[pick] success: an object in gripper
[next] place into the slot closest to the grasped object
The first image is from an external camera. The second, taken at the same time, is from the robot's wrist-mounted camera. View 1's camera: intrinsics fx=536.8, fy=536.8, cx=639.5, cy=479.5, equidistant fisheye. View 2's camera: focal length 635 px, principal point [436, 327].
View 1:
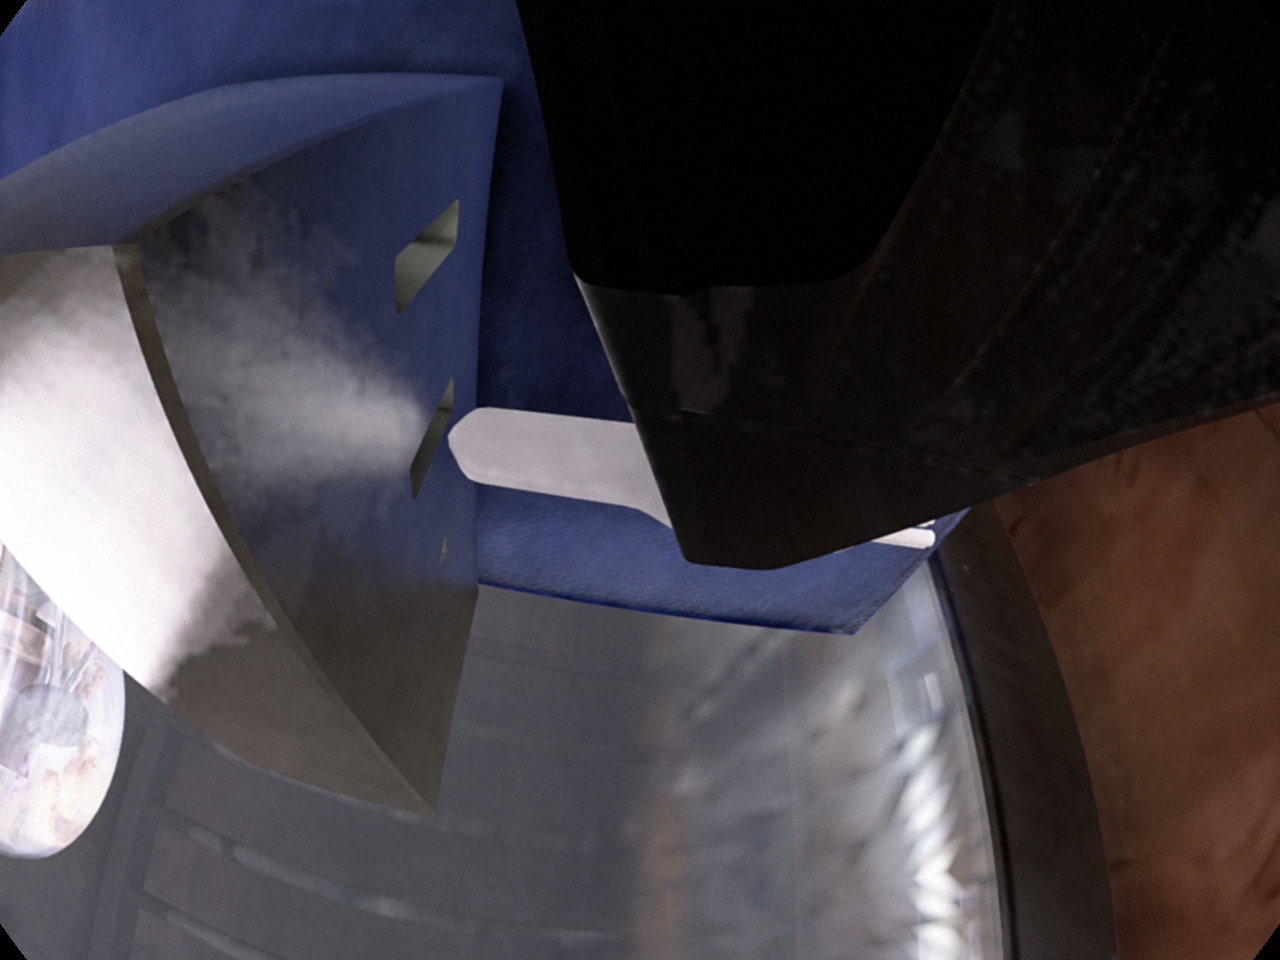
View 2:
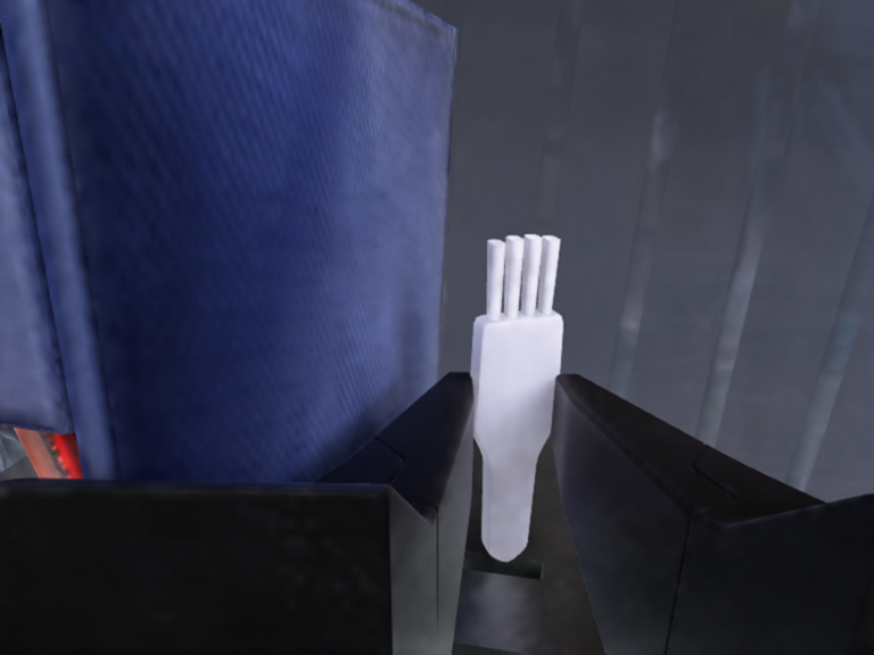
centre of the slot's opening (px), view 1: [433, 435]
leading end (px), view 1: [450, 440]
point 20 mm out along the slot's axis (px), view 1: [601, 464]
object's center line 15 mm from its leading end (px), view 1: [578, 457]
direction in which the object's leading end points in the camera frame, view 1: [-0.98, -0.13, -0.13]
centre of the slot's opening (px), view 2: [499, 564]
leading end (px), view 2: [503, 555]
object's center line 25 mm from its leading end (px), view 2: [510, 444]
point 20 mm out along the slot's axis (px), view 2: [507, 475]
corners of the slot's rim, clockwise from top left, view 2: [459, 549], [543, 560], [543, 580], [455, 568]
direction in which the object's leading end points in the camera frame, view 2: [-0.01, 0.93, 0.38]
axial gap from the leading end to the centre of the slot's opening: 2.2 mm
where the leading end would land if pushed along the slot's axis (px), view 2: [502, 564]
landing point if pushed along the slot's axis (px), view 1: [432, 437]
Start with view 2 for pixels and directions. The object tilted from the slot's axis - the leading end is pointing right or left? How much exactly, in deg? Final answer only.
right, 1 deg
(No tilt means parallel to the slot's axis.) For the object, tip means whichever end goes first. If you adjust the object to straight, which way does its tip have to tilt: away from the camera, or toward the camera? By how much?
Toward the camera, 2 degrees
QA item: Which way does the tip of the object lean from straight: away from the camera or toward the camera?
The tip leans 2° away from the camera.
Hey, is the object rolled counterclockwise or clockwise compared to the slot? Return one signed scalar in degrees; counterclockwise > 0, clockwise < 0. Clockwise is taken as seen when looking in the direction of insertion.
27
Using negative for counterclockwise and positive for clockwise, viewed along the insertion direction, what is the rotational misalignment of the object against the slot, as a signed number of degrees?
-27°
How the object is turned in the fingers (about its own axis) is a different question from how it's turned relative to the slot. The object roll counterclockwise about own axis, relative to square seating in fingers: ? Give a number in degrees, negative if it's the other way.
19
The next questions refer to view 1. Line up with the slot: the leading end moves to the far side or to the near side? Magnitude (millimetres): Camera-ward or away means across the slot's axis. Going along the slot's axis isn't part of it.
far side, 0.4 mm
